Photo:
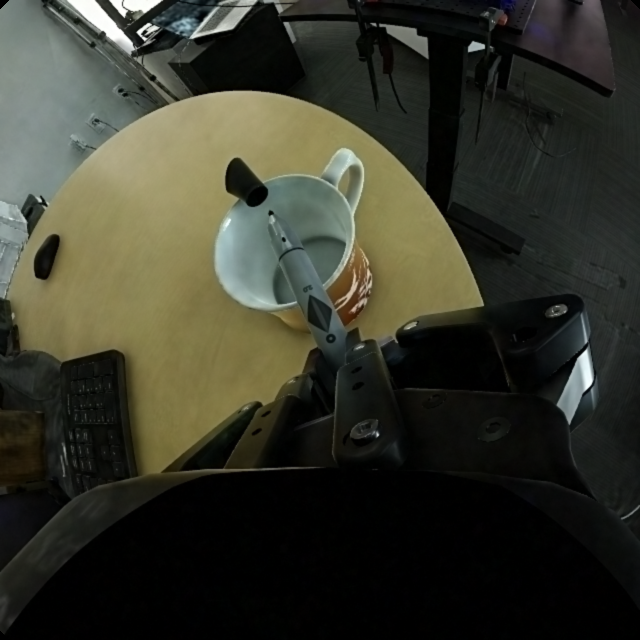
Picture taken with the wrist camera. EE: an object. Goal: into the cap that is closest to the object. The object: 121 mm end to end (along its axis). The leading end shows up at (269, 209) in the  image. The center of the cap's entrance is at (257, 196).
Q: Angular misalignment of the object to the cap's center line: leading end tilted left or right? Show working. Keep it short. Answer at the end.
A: Leading end at (269, 209)
50 mm back along its center line: (302, 277)
If it were straight, that would be at (319, 267)
The difference has a component of 19.6 px left
At about 1.97 px/mm, that's 19.6 / 1.97 = 9.9 mm
Its back end leans asin(9.9 / 50) = 11° that way, so its leading end points right
Answer: Right
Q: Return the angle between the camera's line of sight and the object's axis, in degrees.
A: 49
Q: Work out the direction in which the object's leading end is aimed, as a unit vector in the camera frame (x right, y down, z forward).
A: [-0.41, -0.86, 0.31]
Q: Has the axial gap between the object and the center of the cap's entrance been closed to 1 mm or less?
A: No
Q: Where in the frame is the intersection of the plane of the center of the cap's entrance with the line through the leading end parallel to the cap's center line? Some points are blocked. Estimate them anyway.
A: (255, 194)
